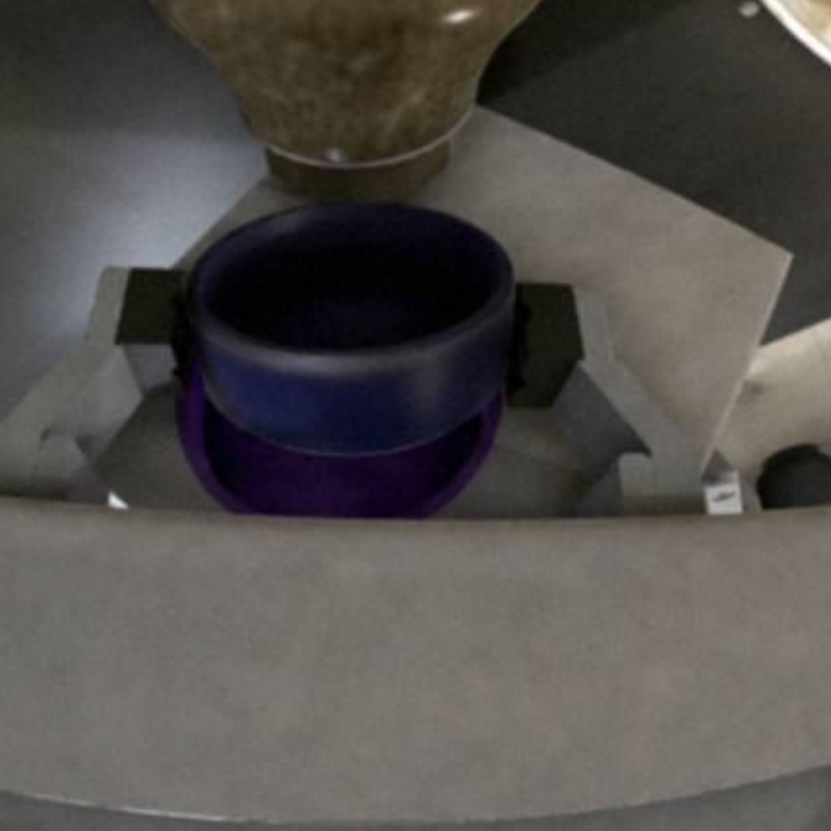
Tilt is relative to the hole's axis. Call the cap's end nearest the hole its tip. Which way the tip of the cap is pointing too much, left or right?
It points too much to the left.

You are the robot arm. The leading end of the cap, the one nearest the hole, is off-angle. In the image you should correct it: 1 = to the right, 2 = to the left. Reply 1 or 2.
1

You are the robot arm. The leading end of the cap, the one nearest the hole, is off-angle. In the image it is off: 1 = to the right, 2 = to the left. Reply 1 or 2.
2

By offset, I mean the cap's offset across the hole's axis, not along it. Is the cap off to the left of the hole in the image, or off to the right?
It's off to the right.

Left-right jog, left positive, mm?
4.3 mm

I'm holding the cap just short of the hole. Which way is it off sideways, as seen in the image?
Right.

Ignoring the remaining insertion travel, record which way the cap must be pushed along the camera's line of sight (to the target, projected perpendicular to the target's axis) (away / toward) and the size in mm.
Away, 1.5 mm

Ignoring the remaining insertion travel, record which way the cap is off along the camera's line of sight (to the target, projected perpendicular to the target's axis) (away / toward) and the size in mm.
Toward, 1.5 mm

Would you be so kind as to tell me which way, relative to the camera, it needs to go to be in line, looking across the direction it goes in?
Away from the camera

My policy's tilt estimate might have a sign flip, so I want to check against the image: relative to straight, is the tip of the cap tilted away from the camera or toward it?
The tip is tilted toward the camera.

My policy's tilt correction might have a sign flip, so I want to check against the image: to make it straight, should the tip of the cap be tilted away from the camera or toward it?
The tip should be tilted away from the camera.
